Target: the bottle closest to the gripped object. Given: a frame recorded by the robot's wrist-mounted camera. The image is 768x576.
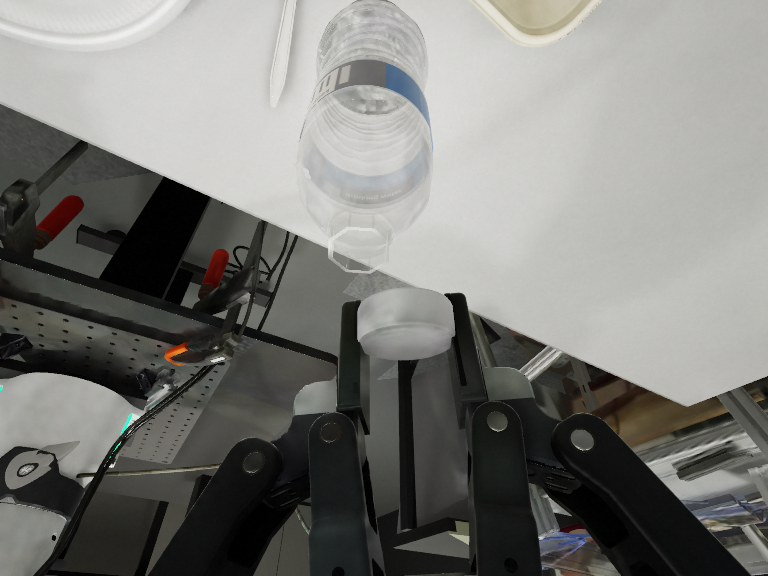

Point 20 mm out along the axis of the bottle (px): x=357, y=292
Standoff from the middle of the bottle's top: 29.0 mm
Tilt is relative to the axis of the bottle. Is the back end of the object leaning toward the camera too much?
No
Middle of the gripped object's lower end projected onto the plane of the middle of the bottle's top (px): x=402, y=246
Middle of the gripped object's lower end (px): x=404, y=308
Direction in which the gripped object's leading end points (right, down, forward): [-0.03, -0.87, 0.49]
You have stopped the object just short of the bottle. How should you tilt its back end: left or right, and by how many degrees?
Left, 2°
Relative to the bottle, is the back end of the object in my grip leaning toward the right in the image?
Yes
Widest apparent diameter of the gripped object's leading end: 95 px
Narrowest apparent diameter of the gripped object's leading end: 42 px
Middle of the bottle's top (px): x=360, y=251
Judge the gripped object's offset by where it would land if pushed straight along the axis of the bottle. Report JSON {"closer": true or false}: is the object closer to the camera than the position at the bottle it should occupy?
{"closer": true}
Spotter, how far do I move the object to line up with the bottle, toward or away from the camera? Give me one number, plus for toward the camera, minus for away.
-3.0 mm
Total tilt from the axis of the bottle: 13°
